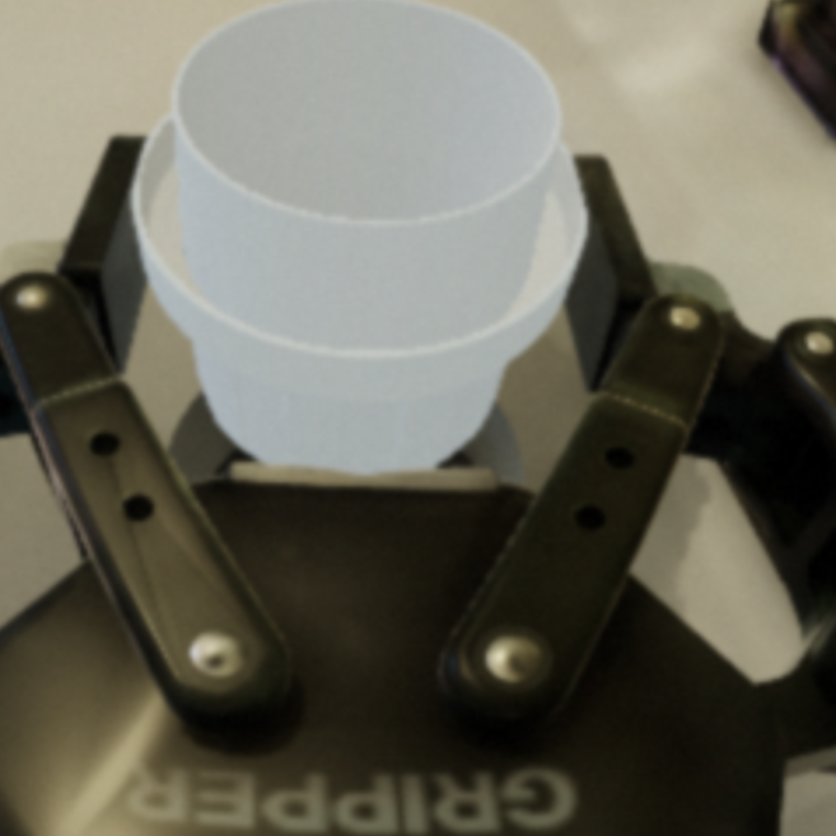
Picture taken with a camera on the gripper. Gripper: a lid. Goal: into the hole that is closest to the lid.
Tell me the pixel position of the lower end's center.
(348, 362)

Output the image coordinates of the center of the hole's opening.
(342, 478)

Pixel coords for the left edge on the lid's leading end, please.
(198, 360)

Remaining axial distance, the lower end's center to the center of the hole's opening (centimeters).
0.48 cm

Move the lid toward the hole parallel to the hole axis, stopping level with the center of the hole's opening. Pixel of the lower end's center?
(348, 374)

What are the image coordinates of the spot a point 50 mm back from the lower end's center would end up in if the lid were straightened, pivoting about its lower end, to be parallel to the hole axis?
(341, 190)

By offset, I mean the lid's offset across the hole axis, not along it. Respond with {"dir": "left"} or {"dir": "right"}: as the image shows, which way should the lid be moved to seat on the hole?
{"dir": "left"}

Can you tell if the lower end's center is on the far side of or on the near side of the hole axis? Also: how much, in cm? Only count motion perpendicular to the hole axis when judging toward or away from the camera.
far side, 2.28 cm

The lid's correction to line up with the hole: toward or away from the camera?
Toward

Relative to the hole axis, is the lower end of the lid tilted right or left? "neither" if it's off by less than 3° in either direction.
left

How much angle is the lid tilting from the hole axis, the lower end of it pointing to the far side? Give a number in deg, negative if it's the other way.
-6

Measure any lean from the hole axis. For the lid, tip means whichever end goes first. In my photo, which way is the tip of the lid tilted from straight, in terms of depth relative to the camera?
Toward the camera
